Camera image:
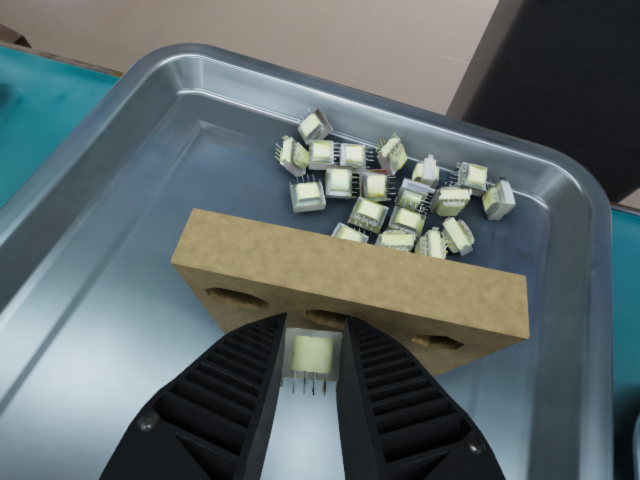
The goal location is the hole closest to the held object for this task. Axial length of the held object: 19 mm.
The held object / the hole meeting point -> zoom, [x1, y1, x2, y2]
[220, 280, 390, 450]
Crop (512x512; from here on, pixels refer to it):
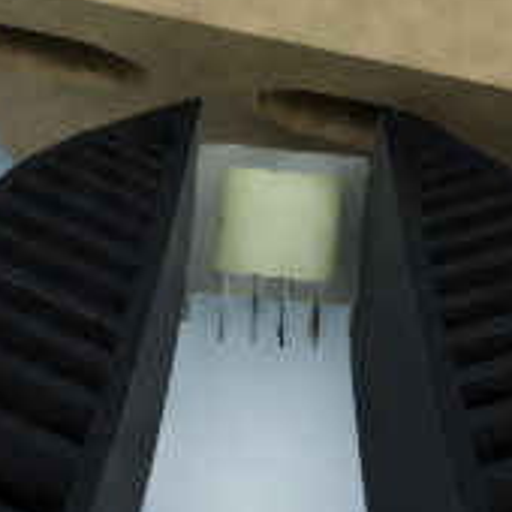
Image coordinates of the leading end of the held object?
x=284, y=151
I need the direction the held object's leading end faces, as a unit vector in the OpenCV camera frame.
[0.09, -0.95, 0.29]
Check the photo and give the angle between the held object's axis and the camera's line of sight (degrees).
87 degrees
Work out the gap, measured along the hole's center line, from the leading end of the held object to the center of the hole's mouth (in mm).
3.6 mm
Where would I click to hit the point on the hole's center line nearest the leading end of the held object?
x=343, y=156
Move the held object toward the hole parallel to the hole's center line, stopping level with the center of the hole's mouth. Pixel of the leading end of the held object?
x=291, y=118
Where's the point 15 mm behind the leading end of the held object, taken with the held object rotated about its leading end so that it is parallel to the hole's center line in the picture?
x=252, y=298
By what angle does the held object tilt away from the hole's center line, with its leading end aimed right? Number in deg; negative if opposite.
-7
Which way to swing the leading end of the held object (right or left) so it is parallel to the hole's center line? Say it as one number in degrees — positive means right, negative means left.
7
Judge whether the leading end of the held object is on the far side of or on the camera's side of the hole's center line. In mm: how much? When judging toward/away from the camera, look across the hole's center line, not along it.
Far side, 3.0 mm
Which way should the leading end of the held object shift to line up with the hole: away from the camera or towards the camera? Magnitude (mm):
Towards, 3.0 mm
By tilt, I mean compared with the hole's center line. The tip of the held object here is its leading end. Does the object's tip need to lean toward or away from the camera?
It needs to lean away from the camera.
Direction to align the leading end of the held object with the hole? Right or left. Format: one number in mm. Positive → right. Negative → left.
6.2
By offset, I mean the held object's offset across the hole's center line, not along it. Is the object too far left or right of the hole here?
left
